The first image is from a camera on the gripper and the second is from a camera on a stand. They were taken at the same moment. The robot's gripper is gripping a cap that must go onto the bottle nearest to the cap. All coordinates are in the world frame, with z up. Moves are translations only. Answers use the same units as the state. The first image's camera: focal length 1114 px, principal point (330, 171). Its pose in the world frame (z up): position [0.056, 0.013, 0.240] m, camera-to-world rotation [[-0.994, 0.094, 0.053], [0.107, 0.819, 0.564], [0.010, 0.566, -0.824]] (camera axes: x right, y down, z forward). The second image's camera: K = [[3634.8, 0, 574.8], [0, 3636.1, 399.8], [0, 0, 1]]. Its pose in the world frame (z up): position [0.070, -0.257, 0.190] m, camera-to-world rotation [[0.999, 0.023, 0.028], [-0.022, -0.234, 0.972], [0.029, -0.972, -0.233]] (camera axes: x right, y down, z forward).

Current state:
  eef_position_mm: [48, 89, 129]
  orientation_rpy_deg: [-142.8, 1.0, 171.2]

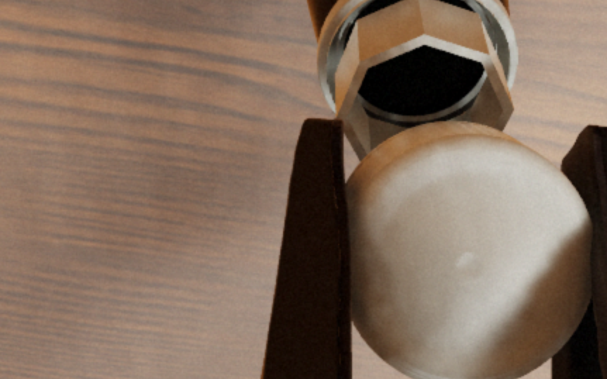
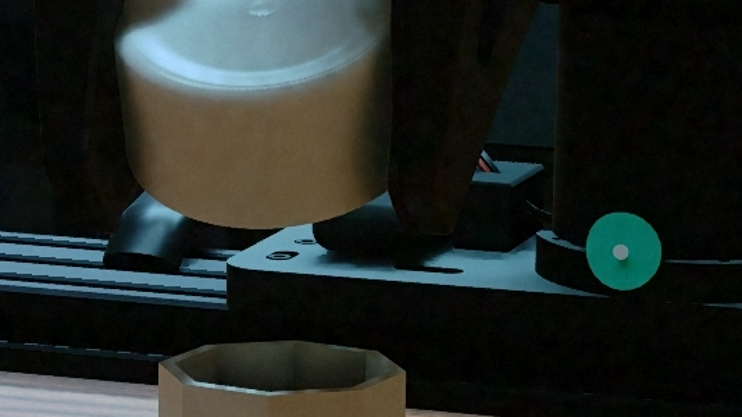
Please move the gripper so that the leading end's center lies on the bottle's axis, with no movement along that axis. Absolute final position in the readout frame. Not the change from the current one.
[49, 84, 129]

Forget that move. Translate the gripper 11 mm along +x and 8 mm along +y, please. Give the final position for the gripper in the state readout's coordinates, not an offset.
[59, 97, 129]
